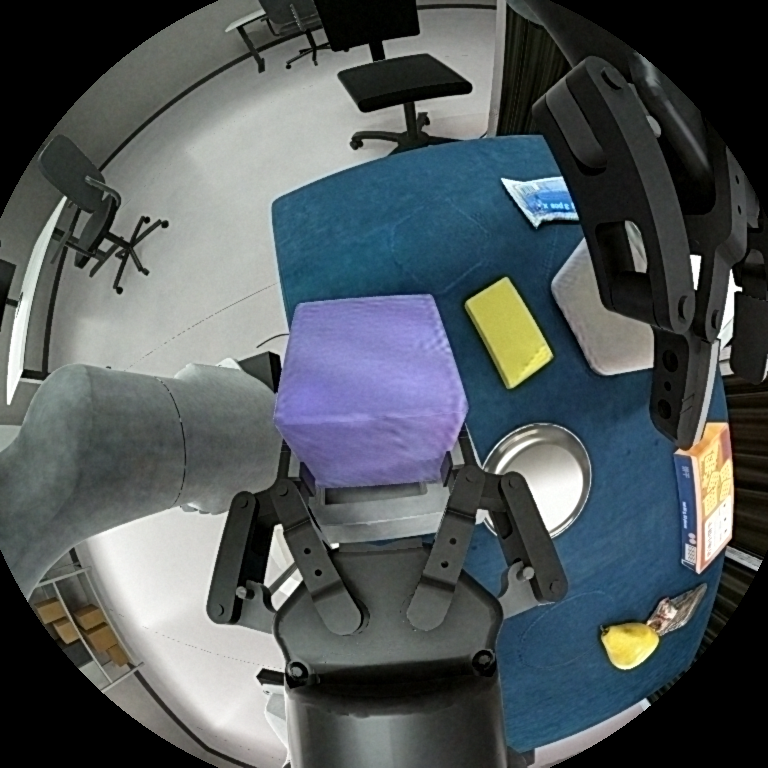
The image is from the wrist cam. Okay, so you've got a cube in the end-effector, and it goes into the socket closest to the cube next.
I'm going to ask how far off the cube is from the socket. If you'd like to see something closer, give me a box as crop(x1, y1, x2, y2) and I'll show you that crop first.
crop(260, 270, 560, 570)
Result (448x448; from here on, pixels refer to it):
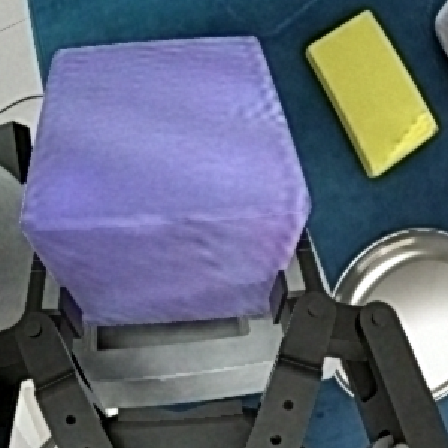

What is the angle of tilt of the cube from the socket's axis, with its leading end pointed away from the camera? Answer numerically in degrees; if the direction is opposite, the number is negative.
10

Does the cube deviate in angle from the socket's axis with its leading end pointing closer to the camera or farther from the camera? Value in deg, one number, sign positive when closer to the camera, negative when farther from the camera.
-10

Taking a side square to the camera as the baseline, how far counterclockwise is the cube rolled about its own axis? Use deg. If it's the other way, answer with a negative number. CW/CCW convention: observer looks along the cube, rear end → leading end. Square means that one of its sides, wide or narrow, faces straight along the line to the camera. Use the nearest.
-2

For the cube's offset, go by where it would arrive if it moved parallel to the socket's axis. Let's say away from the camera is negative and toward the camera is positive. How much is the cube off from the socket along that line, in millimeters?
+3.3 mm

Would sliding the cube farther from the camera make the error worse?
No
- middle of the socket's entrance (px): (160,275)
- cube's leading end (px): (171,240)
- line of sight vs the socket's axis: 35°
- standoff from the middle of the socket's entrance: 28.6 mm
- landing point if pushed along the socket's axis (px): (175,279)
